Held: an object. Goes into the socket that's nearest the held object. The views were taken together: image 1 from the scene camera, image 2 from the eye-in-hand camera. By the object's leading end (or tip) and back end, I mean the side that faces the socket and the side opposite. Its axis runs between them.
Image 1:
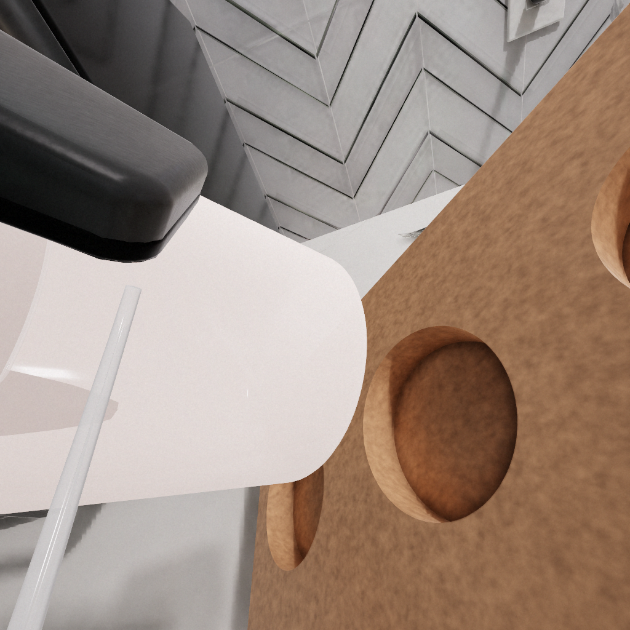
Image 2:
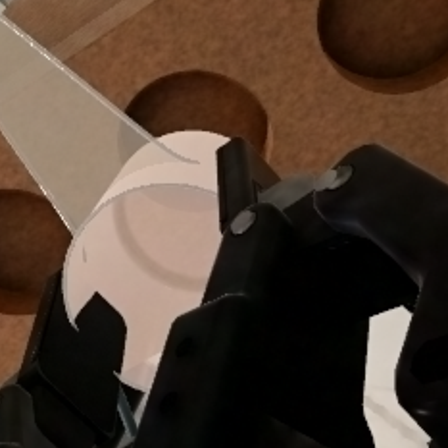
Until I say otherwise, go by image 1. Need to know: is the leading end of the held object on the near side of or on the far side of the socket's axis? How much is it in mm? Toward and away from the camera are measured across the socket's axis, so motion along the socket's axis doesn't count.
0.1 mm to the far side
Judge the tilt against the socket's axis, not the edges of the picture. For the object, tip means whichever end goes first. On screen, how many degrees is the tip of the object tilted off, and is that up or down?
7°, up
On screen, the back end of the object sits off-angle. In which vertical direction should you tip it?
Up
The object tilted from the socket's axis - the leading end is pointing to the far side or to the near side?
Far side
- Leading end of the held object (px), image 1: (300, 361)
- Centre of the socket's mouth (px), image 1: (420, 411)
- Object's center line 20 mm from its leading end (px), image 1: (203, 342)
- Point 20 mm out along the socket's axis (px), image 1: (358, 391)
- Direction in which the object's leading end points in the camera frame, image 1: [0.82, 0.24, 0.51]
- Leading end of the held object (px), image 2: (196, 209)
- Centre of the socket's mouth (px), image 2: (194, 143)
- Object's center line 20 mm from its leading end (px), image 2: (188, 239)
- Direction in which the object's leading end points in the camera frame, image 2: [0.18, -0.19, 0.97]
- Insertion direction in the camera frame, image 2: [0.06, -0.33, 0.94]
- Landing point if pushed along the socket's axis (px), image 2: (193, 149)
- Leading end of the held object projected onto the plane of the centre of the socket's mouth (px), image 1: (422, 402)
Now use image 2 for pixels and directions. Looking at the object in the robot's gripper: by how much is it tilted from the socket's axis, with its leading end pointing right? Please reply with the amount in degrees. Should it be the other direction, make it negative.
+6
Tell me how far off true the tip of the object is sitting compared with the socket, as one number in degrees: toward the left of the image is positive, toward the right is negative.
-6°
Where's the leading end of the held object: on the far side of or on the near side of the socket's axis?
Far side
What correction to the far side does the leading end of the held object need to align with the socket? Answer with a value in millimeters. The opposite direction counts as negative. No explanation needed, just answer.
-2.2
